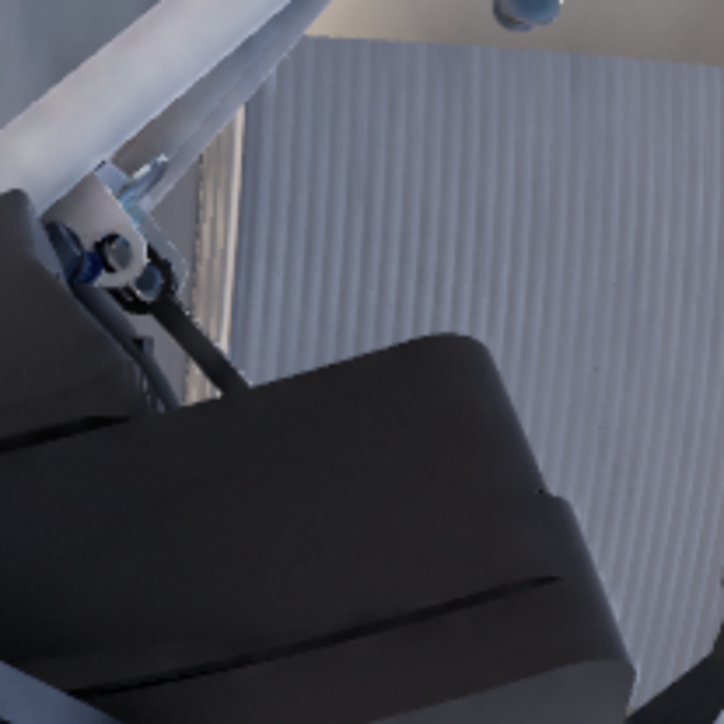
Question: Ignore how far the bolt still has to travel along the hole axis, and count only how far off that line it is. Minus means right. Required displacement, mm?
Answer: -3.9 mm
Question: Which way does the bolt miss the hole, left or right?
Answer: left
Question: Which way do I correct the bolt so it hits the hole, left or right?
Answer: right
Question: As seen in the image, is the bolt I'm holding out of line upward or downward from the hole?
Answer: downward
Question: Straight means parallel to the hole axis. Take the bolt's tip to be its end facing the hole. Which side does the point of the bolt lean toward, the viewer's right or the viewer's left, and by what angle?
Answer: The viewer's right, 10°
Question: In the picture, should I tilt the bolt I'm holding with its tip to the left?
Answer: Yes
